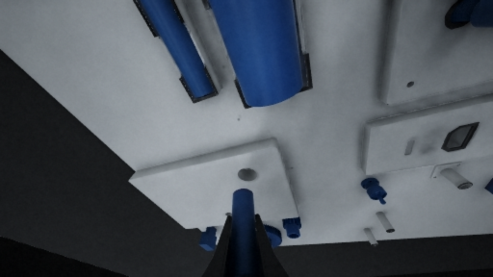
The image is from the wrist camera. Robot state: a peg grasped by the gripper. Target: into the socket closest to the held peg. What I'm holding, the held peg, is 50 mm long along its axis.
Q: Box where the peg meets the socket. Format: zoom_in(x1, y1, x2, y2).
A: zoom_in(160, 127, 310, 277)
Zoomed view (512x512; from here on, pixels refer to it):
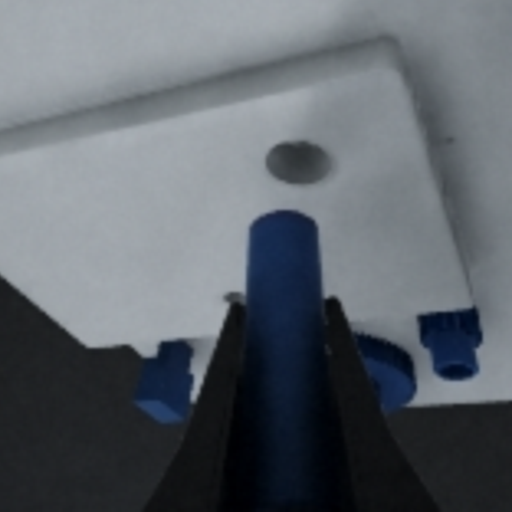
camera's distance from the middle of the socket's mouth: 13.9 cm
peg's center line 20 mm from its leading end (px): (285, 319)
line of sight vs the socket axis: 50°
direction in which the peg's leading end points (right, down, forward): [-0.04, -0.57, 0.82]
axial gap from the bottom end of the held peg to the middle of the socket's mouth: 20 mm
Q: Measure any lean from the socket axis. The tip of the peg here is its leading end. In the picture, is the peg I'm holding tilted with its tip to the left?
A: Yes
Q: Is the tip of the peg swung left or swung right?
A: It's swung left.
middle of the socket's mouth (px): (298, 164)
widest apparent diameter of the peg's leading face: 70 px
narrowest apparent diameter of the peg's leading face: 43 px
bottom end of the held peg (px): (283, 230)
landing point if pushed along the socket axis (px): (290, 163)
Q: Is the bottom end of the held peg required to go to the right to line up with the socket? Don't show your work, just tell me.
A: yes
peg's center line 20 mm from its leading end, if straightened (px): (274, 320)
